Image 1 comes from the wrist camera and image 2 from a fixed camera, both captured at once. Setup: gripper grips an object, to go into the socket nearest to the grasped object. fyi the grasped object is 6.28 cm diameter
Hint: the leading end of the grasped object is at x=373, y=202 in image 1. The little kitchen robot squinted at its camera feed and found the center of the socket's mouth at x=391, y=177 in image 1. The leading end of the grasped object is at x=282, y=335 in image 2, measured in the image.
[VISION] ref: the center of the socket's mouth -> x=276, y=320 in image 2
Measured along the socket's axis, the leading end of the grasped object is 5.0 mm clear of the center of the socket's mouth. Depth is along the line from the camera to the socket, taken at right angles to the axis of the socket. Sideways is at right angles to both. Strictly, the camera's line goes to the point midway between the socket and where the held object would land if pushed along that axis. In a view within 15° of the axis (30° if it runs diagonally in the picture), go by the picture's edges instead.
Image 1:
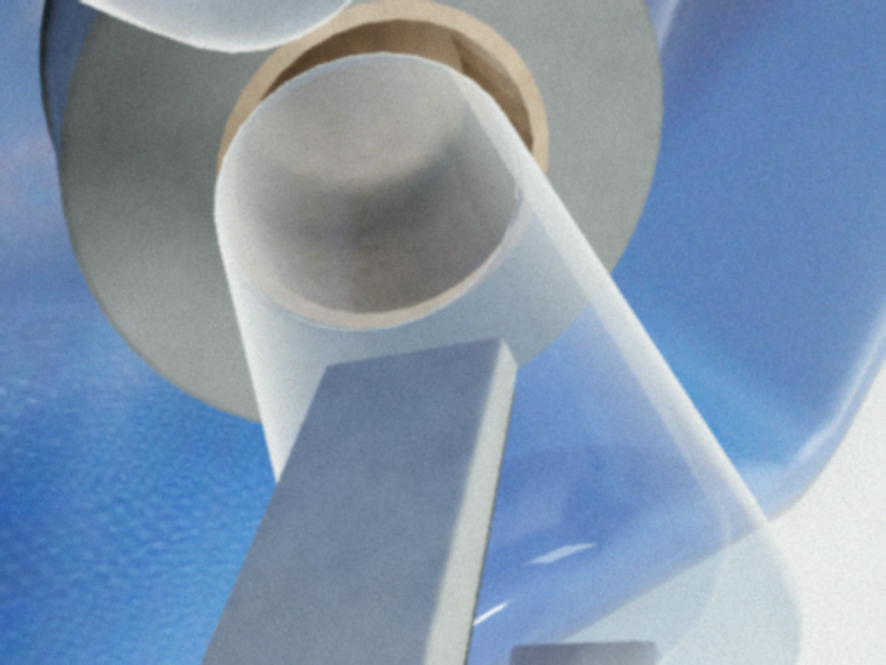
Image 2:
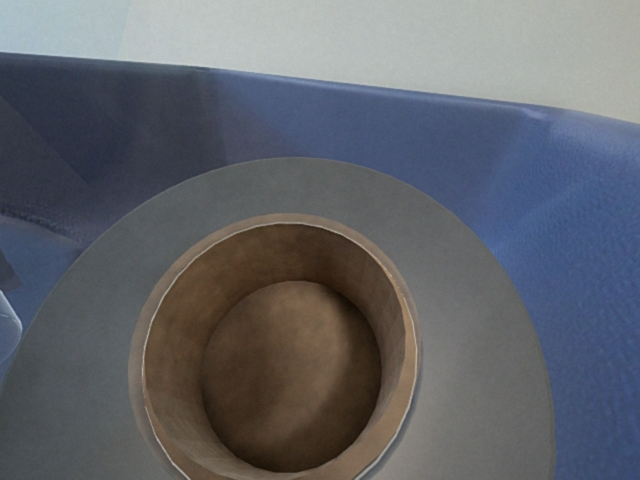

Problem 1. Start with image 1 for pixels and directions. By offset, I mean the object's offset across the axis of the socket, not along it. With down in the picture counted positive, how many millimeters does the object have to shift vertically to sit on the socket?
-3 mm

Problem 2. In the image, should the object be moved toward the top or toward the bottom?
Top

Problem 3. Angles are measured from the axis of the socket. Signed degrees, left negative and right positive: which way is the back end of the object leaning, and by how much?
-6°

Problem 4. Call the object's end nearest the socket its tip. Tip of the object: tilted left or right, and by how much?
Right by 6°

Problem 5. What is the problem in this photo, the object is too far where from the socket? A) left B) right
A

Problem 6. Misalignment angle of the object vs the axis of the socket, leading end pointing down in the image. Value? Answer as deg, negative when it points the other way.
-3

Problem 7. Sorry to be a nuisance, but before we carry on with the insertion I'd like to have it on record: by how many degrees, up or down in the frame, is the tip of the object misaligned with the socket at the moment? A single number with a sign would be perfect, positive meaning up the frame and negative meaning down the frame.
+3°
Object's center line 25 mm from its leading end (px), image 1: x=400, y=265
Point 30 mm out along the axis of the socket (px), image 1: x=441, y=239
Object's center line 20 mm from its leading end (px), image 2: x=272, y=310
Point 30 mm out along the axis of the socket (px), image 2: x=253, y=256
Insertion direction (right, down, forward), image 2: [0.02, 0.58, 0.81]
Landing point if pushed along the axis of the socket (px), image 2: x=285, y=342
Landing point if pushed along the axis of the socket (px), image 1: x=366, y=193
